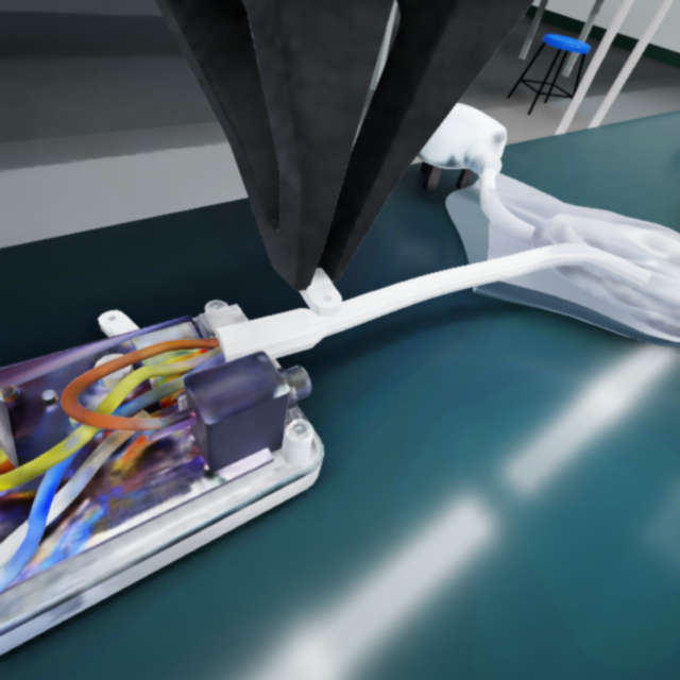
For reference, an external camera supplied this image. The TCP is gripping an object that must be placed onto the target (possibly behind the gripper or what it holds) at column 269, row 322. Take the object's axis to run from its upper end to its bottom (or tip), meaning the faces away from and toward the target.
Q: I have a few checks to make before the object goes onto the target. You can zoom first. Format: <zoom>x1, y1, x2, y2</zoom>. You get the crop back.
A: <zoom>130, 90, 440, 400</zoom>
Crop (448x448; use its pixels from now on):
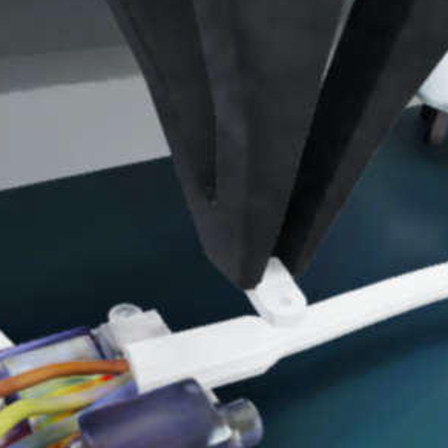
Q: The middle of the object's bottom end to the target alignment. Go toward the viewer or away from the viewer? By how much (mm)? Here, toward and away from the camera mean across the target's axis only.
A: 3.6 mm toward
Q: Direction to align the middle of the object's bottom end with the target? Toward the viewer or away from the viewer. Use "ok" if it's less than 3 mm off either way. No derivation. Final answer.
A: Toward
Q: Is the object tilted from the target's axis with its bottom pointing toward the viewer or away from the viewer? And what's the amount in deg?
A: 1 degree away
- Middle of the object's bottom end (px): [265, 288]
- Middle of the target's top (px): [202, 336]
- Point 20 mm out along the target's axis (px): [208, 248]
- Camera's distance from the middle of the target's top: 11.9 cm
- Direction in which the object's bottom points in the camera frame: [-0.17, 0.68, 0.72]
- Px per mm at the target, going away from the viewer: 3.8
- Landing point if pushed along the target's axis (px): [258, 329]
